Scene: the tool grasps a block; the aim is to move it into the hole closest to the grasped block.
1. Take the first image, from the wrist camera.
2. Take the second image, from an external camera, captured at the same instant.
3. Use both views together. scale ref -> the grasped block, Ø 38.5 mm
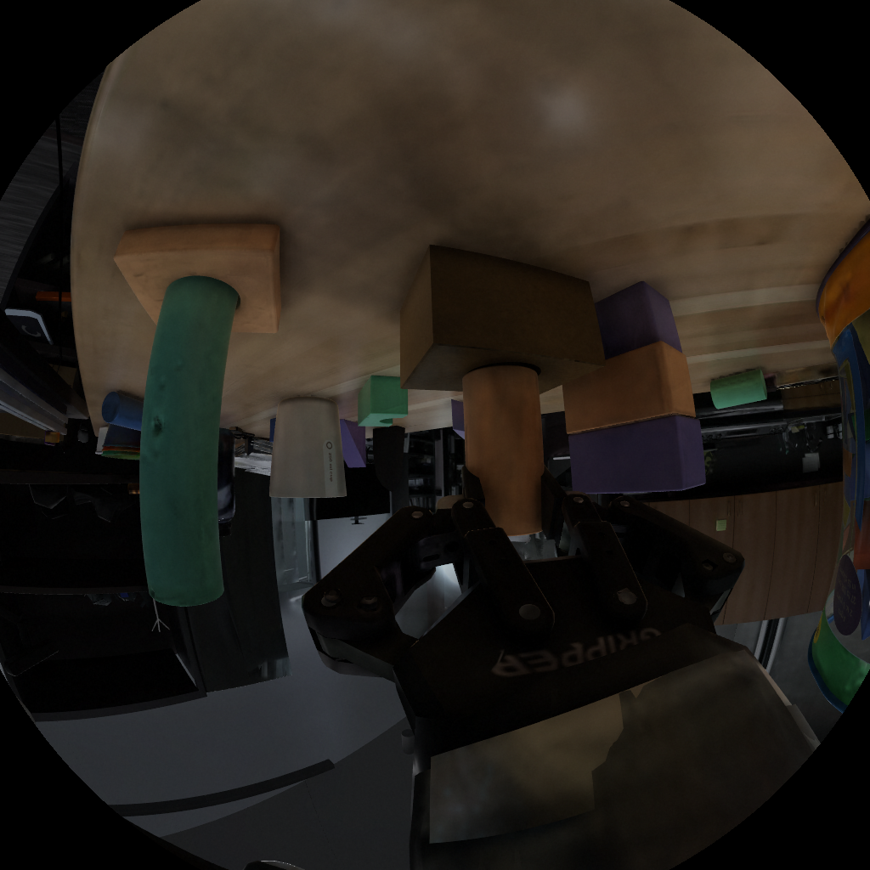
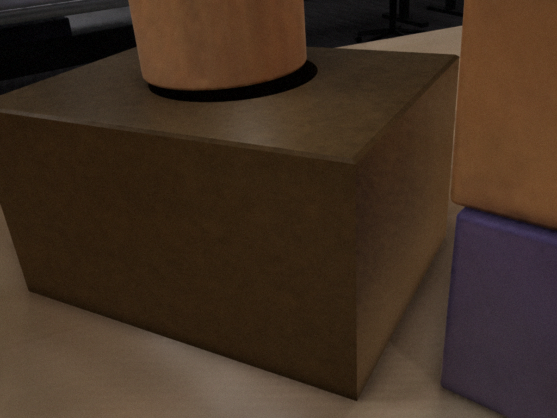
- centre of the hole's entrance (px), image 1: [503, 374]
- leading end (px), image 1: [499, 377]
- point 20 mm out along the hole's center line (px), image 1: [506, 413]
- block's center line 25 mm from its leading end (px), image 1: [502, 426]
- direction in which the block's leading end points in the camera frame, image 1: [-0.02, -0.99, 0.13]
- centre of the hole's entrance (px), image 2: [233, 75]
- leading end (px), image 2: [225, 66]
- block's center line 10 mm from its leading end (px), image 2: [220, 22]
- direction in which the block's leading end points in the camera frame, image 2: [0.08, 0.88, 0.47]
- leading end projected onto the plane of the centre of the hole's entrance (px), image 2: [226, 73]
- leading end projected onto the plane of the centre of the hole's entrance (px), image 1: [499, 374]

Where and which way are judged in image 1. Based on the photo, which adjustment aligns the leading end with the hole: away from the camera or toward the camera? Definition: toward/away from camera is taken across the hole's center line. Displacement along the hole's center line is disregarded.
away

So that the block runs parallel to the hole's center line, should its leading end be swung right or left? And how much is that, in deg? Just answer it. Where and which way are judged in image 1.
left, 1°

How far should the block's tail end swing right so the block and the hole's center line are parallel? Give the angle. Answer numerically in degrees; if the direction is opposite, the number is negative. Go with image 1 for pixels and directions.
1
